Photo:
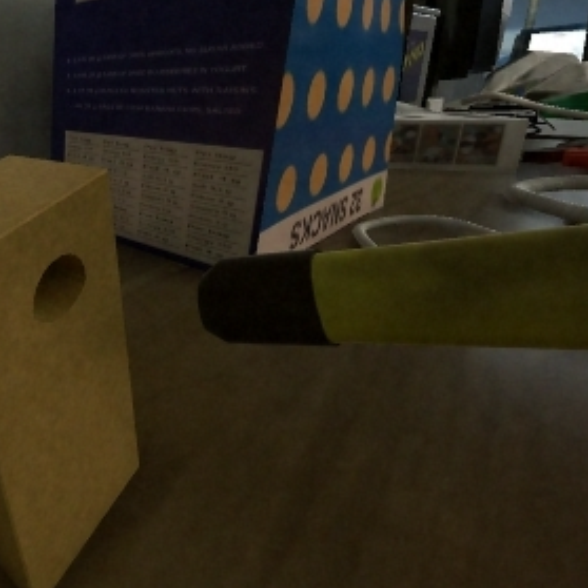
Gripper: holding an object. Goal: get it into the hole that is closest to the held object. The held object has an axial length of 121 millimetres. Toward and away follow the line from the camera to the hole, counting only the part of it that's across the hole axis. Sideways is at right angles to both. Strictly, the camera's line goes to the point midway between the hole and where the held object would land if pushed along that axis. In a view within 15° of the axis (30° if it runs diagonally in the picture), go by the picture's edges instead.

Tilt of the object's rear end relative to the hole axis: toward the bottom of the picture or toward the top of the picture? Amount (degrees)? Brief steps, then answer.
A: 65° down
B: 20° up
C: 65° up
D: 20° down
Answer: Leading end at (210, 300)
30 mm back along its center line: (559, 298)
If it were straight, that would be at (569, 424)
The difference has a component of 113.6 px toward the top of the picture
At about 11.07 px/mm, that's 113.6 / 11.07 = 10.3 mm
Its rear end leans asin(10.3 / 30) = 20° that way, so its leading end points toward the bottom of the picture
Final answer: B
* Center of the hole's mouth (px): (60, 288)
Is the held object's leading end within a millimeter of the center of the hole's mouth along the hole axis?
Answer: No
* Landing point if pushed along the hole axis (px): (70, 251)
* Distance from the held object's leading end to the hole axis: 7.2 mm
